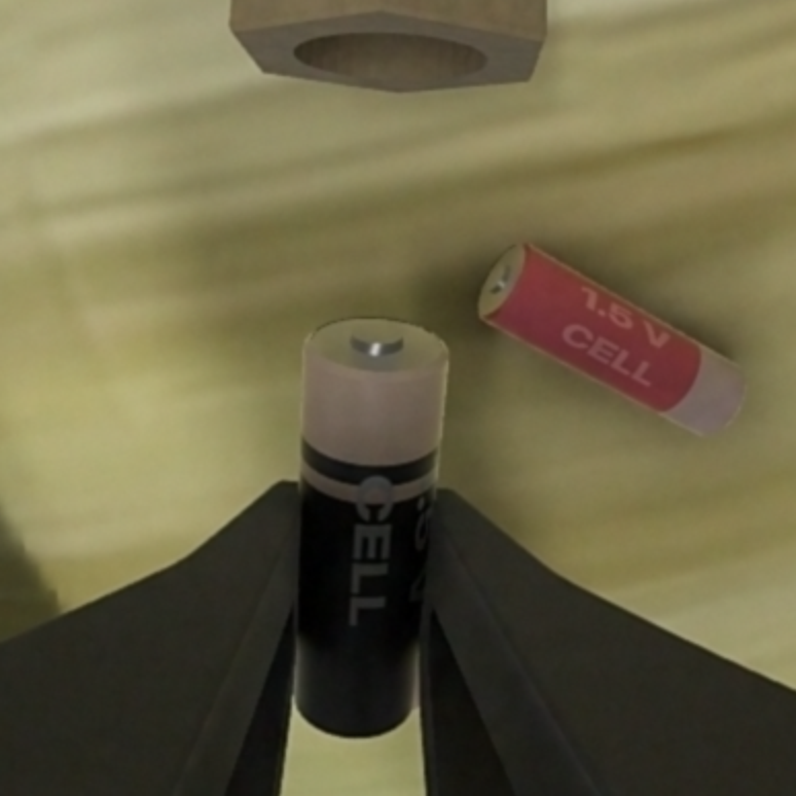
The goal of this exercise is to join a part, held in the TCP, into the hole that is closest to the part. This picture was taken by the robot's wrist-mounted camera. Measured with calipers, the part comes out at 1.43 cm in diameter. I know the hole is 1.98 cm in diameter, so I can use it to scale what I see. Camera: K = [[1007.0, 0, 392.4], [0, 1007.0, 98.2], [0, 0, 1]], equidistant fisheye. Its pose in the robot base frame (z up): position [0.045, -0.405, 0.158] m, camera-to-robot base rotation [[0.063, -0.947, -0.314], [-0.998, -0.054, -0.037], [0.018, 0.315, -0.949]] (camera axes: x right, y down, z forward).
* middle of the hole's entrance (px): (390, 58)
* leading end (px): (377, 333)
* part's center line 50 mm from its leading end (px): (353, 698)
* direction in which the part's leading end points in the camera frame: [0.06, -0.98, -0.19]
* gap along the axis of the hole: 28 mm
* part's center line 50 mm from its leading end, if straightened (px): (356, 795)
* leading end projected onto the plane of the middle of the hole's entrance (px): (390, 58)
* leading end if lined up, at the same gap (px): (377, 333)
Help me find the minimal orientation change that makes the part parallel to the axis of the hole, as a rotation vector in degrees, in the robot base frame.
[0, 22, 0]
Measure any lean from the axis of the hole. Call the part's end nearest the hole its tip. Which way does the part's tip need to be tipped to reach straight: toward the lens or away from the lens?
Away from the lens, by 22°.
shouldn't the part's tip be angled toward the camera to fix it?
no
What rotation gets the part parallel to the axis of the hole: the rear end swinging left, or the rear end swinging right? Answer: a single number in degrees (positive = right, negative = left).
1
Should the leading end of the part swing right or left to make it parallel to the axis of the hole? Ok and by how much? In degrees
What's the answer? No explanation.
left, 1°
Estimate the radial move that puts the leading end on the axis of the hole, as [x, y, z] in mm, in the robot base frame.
[0.1, 0.0, 0.2]
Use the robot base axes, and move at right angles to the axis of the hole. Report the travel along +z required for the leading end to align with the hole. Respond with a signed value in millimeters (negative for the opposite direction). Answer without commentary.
0
